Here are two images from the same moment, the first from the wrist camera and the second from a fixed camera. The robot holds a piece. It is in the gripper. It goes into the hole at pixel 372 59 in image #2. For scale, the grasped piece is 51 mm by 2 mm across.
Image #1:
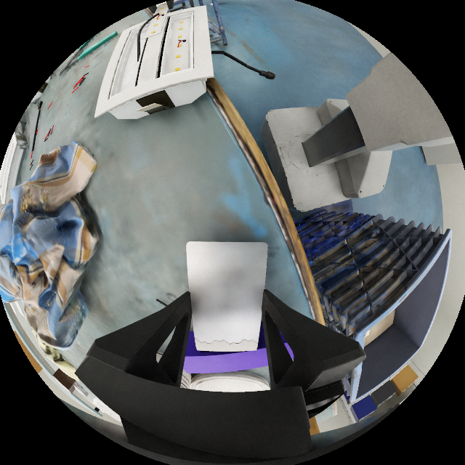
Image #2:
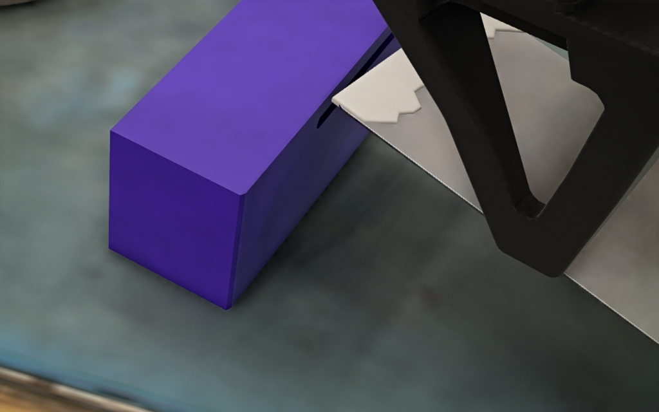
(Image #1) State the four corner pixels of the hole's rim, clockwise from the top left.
(200, 350), (257, 343), (257, 345), (200, 352)

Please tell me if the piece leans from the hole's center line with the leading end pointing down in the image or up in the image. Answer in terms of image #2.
up

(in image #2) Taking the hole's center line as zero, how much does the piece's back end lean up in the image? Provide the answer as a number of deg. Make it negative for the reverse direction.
-10

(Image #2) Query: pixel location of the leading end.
(405, 46)

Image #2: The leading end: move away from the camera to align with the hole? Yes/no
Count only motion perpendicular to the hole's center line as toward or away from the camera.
yes

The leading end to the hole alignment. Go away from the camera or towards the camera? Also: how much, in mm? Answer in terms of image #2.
5.5 mm away

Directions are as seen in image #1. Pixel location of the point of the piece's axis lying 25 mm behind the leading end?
(226, 330)

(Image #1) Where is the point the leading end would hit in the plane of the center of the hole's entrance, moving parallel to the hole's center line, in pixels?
(228, 355)

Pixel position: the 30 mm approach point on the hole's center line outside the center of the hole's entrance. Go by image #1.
(220, 326)

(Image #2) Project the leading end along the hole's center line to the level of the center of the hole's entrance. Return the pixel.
(377, 33)

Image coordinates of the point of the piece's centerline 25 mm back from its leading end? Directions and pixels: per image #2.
(494, 109)

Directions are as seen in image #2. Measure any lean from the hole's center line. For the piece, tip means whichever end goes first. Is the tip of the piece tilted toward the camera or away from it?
away

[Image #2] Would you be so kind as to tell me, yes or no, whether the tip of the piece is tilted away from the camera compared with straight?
Yes

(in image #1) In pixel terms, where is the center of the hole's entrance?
(228, 349)

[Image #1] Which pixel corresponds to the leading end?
(226, 350)

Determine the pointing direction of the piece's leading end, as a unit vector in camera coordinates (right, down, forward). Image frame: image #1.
[-0.02, 0.99, 0.13]

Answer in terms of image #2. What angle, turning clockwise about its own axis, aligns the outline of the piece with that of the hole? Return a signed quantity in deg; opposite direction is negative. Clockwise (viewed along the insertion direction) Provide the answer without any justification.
1

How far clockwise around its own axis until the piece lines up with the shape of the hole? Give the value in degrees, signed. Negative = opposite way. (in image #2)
1

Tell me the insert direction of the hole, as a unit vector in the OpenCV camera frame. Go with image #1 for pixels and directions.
[0.20, 0.96, 0.18]

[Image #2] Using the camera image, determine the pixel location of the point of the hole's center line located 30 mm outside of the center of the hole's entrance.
(491, 114)
